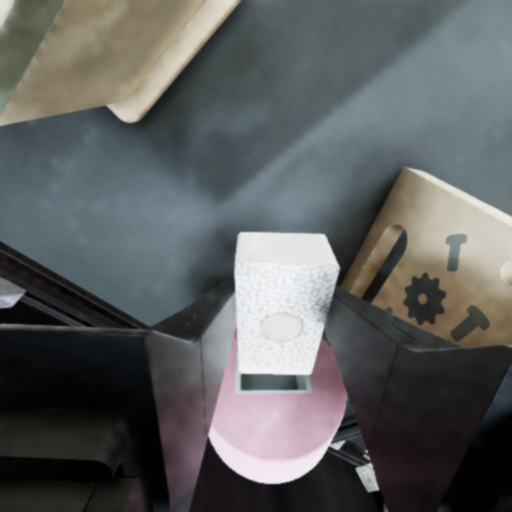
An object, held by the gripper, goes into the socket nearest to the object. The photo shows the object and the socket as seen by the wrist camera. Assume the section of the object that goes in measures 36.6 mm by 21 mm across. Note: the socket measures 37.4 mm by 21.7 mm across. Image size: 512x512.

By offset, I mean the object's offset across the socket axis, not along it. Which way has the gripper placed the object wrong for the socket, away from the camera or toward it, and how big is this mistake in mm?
Toward the camera, 2.3 mm.

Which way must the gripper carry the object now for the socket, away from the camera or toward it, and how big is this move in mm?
Away from the camera, 2.3 mm.

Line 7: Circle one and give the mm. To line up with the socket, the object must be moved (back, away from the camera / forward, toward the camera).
Back, away from the camera, 2.3 mm

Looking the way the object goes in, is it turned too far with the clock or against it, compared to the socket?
With it

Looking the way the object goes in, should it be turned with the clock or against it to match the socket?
Against it
